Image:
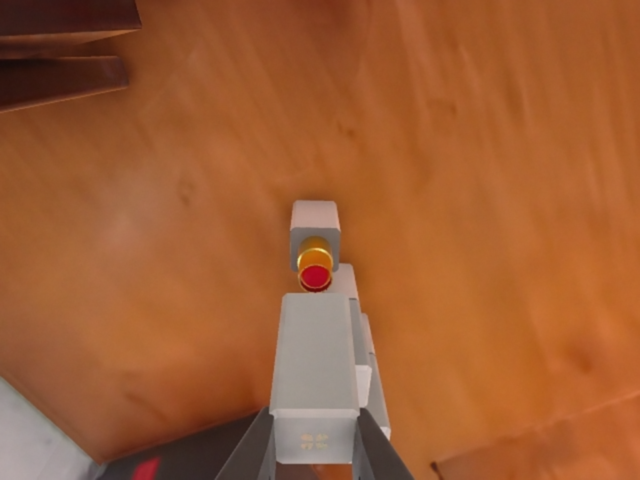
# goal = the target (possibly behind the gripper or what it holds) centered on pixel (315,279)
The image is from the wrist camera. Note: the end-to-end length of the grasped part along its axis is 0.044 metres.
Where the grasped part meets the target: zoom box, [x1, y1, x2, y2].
[150, 200, 430, 480]
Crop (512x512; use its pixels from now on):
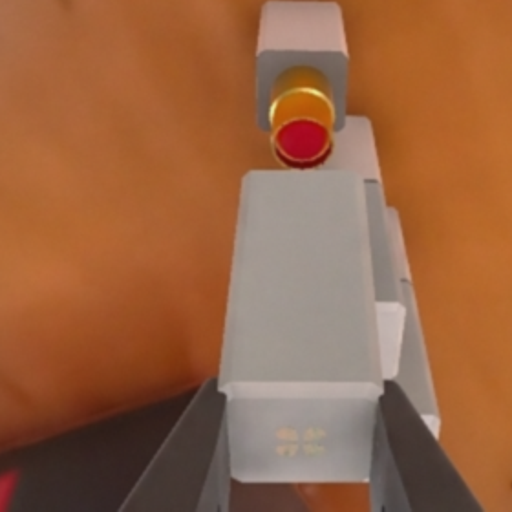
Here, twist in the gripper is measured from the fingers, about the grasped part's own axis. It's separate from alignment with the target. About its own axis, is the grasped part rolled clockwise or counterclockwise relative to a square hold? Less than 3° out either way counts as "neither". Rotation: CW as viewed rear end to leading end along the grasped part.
neither
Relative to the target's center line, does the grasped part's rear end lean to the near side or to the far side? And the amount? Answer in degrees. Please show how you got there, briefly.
If it were straight, the grasped part would be seen about 36° from end-on
It's seen about 42° from end-on
Its rear end leans 42 - 36 = 6° to the far side, so its leading end points to the near side
So: far side, 6°
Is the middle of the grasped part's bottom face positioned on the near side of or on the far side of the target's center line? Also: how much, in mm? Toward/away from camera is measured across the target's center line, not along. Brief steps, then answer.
Leading end at (302, 215), target at (303, 144)
Gap along the axis ≈ 21.9 mm
Pushed straight on, it lands at (301, 152)
Its miss has a component of 7.8 px to the far side
Scale that way ≈ 4.11 px/mm
Offset = 7.8 / 4.11 = 1.9 mm
So: far side, 1.9 mm
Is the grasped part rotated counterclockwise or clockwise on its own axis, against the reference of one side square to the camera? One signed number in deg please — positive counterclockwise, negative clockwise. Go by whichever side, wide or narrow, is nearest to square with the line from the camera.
0
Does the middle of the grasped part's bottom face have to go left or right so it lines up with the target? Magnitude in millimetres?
right, 0.2 mm
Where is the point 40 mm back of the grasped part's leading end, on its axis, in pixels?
(300, 415)
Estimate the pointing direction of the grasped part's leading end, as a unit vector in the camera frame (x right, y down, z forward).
[0.00, -0.52, 0.85]
